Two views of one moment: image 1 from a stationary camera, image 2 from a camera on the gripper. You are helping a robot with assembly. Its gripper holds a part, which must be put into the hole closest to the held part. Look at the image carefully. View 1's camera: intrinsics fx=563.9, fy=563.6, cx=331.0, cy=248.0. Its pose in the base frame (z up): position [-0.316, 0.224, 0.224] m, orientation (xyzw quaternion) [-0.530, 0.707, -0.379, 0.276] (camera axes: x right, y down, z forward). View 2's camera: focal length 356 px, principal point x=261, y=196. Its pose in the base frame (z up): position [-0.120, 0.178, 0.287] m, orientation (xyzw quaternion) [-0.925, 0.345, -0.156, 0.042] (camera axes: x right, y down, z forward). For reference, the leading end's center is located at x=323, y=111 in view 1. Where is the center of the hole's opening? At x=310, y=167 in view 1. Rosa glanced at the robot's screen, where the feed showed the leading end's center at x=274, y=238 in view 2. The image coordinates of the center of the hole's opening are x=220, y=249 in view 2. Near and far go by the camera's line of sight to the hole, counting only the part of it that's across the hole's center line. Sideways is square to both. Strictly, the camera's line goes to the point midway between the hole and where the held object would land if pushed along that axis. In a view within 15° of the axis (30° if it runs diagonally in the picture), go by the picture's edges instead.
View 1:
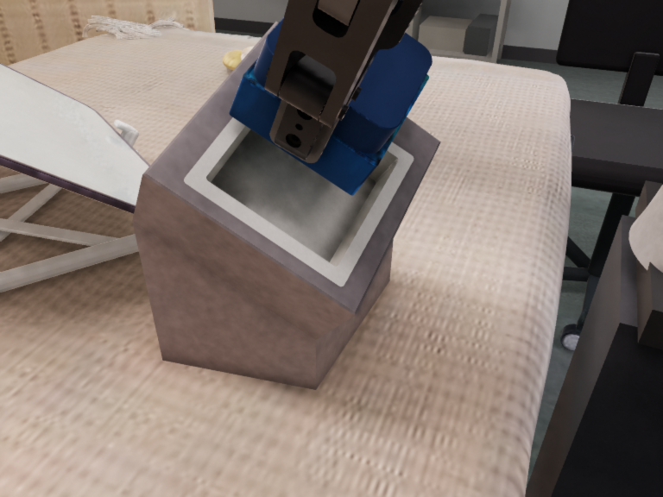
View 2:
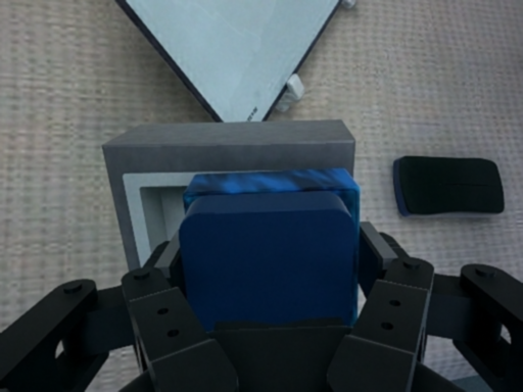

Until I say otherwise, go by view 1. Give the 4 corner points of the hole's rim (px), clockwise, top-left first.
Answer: x=283, y=76, x=398, y=159, x=339, y=269, x=203, y=178
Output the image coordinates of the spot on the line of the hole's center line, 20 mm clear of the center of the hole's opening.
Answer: x=327, y=144
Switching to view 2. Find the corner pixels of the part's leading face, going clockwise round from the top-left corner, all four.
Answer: x=193, y=172, x=352, y=167, x=345, y=295, x=207, y=299
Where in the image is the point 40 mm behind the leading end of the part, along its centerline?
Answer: x=278, y=290
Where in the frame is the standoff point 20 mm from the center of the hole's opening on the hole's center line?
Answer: x=211, y=273
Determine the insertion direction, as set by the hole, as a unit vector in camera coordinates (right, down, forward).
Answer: [0.07, -0.39, 0.92]
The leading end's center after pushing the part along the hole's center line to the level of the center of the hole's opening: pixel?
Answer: x=274, y=232
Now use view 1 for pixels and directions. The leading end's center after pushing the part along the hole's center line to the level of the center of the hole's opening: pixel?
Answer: x=319, y=117
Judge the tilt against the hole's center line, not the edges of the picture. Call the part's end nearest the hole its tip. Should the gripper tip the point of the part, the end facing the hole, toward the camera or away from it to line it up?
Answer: Away from it
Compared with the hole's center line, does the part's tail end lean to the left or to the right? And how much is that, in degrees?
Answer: Left, 2 degrees
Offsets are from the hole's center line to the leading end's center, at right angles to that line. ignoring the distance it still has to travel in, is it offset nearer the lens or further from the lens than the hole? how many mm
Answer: further from the lens, 27 mm
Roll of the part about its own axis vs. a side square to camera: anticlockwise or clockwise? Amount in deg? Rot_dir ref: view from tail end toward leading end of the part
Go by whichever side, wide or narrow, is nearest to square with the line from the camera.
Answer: Clockwise, 3 degrees
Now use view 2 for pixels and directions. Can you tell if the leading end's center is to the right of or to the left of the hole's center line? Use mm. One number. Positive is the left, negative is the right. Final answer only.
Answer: -24
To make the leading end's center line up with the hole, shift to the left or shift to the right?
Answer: Left
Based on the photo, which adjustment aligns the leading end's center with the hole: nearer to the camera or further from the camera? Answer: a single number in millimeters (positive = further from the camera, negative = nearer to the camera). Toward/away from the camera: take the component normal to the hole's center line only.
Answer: 15
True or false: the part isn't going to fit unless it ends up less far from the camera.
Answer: False
